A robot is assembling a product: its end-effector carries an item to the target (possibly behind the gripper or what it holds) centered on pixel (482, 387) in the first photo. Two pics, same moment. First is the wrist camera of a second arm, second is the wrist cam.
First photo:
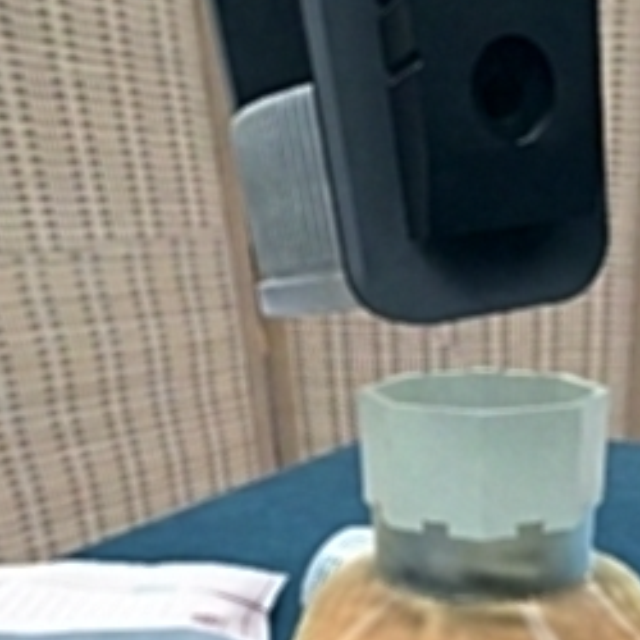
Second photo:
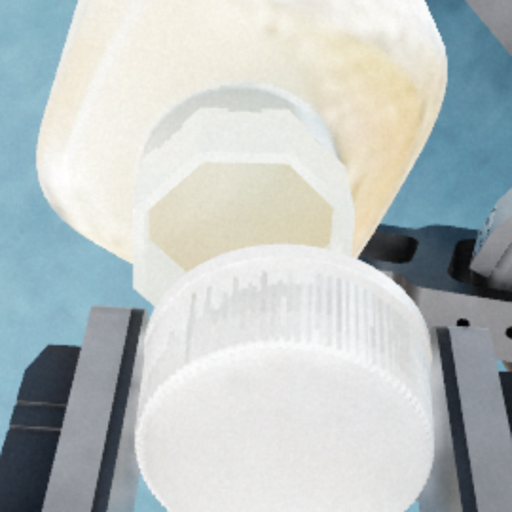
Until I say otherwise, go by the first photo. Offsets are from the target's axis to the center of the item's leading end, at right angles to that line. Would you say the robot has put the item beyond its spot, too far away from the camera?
No
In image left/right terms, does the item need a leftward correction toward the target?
No
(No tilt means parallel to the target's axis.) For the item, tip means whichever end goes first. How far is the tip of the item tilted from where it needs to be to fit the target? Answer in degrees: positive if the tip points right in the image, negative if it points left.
+8°
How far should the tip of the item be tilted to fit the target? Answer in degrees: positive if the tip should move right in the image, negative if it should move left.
-8°
